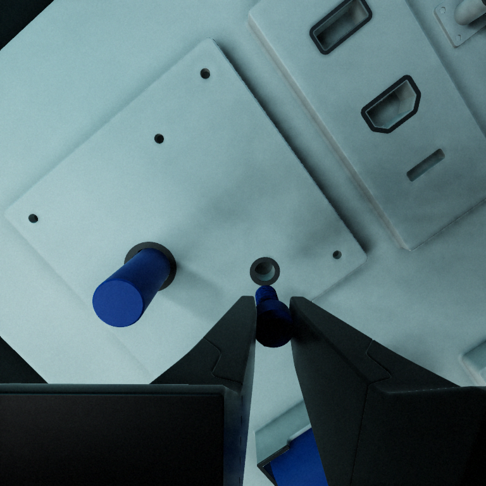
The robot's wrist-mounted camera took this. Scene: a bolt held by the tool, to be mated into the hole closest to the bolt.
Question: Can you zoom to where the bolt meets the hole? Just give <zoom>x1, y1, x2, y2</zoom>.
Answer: <zoom>200, 220, 310, 330</zoom>
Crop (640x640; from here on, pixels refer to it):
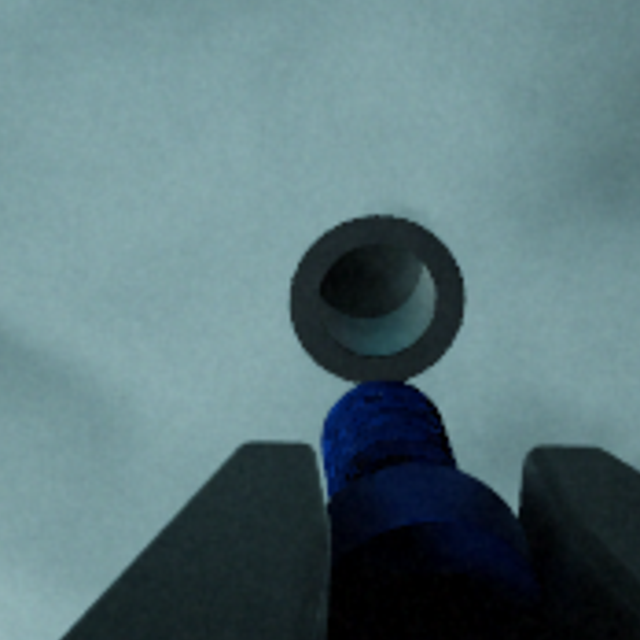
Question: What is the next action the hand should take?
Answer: Move the bolt 2.1 mm right and 3.1 mm closer to the camera. Then guide it straight in.
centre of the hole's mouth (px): (377, 301)
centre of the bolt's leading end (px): (381, 435)
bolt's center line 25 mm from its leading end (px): (423, 606)
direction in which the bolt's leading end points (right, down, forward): [-0.02, -0.21, 0.98]
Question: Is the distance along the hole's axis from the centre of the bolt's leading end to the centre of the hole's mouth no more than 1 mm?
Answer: no
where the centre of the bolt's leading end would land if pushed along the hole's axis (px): (360, 347)
